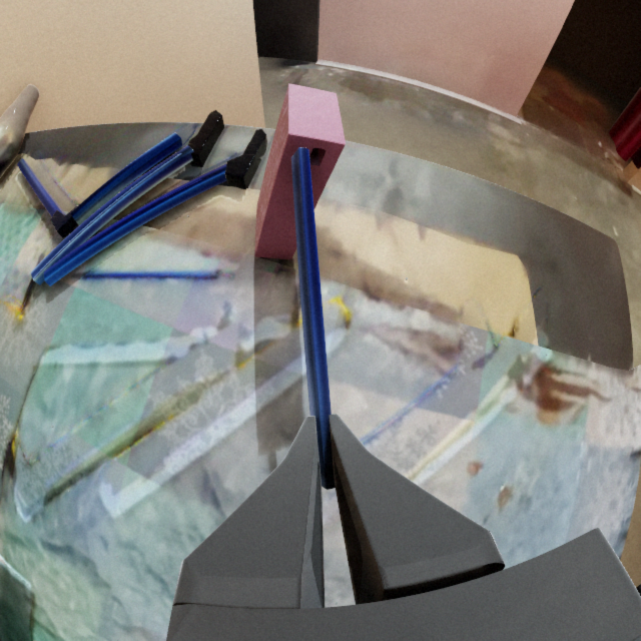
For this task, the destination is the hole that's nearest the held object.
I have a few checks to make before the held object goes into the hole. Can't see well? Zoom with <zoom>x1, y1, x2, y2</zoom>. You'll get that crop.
<zoom>220, 80, 350, 210</zoom>
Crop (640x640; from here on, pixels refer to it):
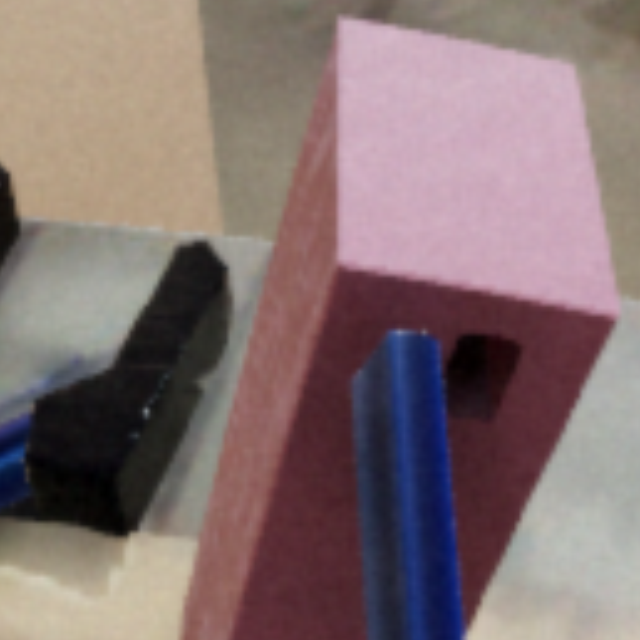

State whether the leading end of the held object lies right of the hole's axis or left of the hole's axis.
Left

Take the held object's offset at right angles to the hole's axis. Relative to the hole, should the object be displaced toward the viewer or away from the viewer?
Away from the viewer

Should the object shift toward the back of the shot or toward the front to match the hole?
Toward the back

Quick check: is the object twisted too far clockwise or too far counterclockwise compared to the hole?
clockwise

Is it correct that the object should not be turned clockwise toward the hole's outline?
Yes

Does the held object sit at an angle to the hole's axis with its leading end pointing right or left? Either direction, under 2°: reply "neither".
neither

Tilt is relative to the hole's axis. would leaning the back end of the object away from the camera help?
no
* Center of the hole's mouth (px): (477, 377)
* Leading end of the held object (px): (394, 359)
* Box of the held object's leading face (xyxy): [348, 326, 442, 391]
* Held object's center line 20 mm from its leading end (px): (410, 566)
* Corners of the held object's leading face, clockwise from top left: (391, 326), (442, 336), (397, 391), (348, 383)
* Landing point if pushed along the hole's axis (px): (393, 325)
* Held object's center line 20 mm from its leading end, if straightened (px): (401, 531)
